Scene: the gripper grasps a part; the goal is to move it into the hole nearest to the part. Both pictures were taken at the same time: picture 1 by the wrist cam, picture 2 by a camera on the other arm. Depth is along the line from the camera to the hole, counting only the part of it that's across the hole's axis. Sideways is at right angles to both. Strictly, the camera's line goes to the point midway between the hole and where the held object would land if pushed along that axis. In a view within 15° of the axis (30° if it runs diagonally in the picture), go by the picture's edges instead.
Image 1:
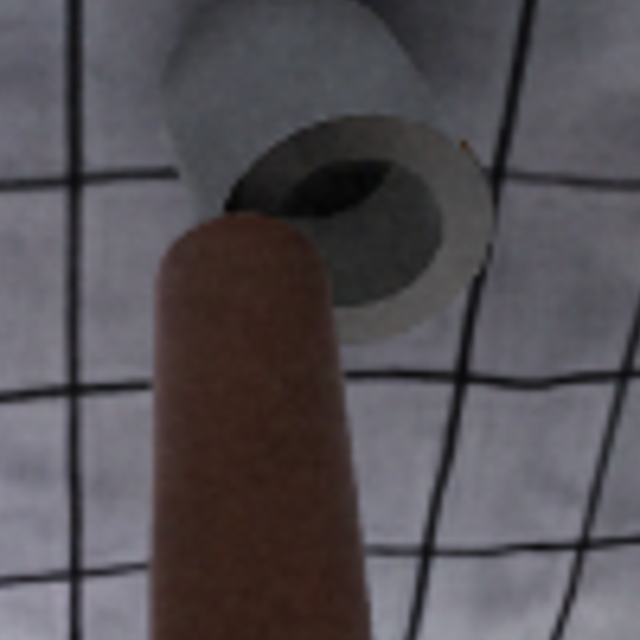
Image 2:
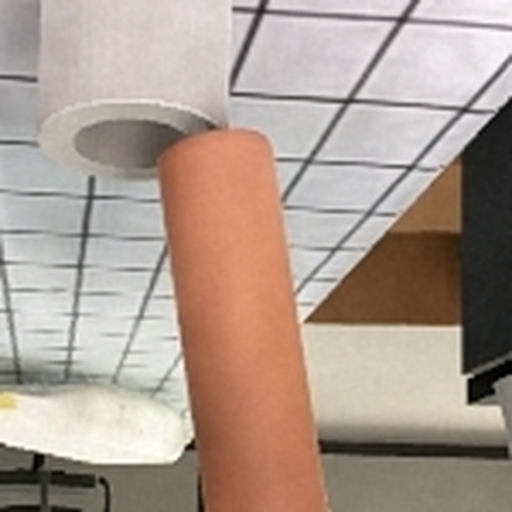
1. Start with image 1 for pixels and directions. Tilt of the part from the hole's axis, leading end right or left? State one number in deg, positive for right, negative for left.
9

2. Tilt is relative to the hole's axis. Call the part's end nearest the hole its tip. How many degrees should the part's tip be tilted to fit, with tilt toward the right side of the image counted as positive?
-9°

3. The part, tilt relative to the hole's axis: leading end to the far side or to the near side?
Far side

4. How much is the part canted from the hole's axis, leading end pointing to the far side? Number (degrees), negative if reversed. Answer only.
4

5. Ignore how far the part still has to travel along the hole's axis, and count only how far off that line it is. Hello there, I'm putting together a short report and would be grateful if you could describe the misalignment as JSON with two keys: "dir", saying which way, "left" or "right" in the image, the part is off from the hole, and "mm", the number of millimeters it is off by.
{"dir": "left", "mm": 18.5}

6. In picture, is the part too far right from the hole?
No
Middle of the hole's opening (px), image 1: [356, 234]
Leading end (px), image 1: [242, 280]
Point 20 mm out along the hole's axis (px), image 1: [389, 301]
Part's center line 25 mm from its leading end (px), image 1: [245, 370]
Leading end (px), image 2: [213, 150]
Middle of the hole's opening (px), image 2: [132, 145]
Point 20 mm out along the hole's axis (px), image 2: [129, 231]
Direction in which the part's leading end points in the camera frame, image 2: [-0.14, -0.99, 0.07]
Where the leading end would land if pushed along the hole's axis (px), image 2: [213, 138]
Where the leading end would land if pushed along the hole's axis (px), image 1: [238, 271]

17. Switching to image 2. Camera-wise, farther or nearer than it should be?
Nearer

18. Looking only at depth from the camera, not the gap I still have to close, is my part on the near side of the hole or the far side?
It's on the near side.
